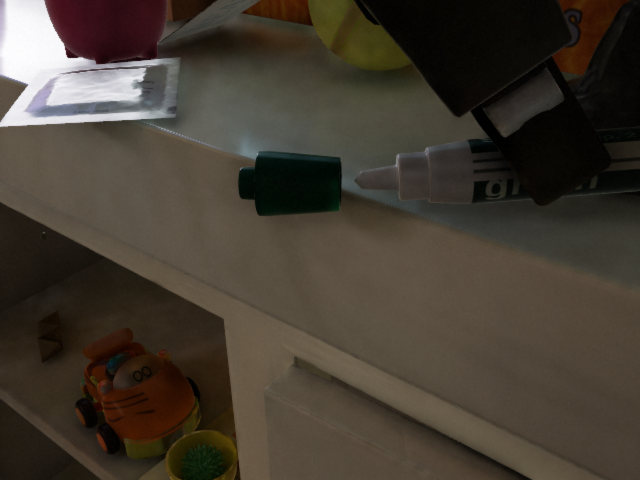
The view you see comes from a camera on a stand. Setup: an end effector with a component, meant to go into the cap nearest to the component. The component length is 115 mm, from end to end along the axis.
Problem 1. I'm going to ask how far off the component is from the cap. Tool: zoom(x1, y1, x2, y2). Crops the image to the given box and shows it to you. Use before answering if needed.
zoom(310, 90, 470, 250)
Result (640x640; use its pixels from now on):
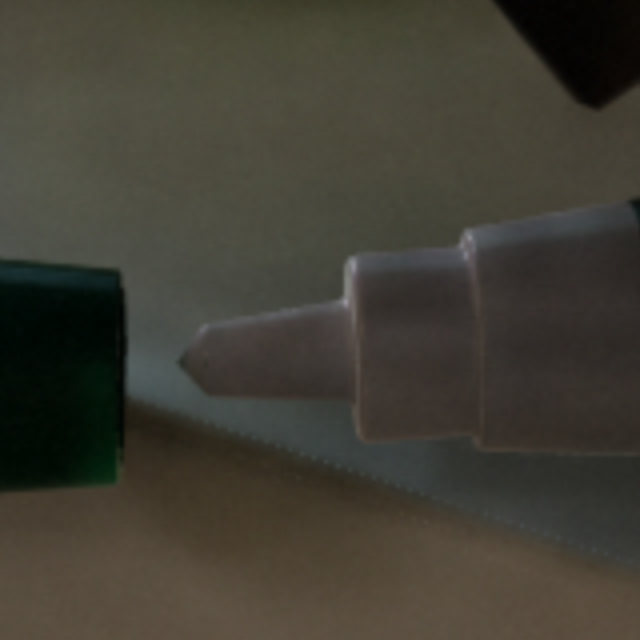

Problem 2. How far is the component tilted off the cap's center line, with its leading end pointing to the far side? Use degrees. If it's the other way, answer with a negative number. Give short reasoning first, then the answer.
If it were straight, the component would be seen about 88° from end-on
It's seen about 90° from end-on
Its back end leans 90 - 88 = 2° to the far side, so its leading end points to the near side
Answer: -2

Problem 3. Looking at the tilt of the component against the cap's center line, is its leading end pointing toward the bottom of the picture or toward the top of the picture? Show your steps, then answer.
Leading end at (176, 363)
20 mm back along its center line: (469, 341)
If it were straight, that would be at (470, 367)
The difference has a component of 26.3 px toward the top of the picture
At about 14.72 px/mm, that's 26.3 / 14.72 = 1.8 mm
Its back end leans asin(1.8 / 20) = 5° that way, so its leading end points toward the bottom of the picture
Answer: down

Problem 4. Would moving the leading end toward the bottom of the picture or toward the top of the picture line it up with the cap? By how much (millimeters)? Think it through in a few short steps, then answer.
Leading end at (176, 363), cap at (121, 378)
Gap along the axis ≈ 3.9 mm
Pushed straight in, it lands at (119, 362)
Its miss has a component of 15.3 px toward the top of the picture
Scale that way ≈ 14.45 px/mm
Offset = 15.3 / 14.45 = 1.1 mm
Answer: down, 1.1 mm

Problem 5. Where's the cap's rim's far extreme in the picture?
(125, 377)

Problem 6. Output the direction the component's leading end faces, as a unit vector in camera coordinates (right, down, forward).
[-1.00, 0.07, 0.05]

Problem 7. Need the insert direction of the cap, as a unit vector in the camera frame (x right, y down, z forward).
[-1.00, -0.02, 0.07]

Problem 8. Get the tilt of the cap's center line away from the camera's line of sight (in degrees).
87°
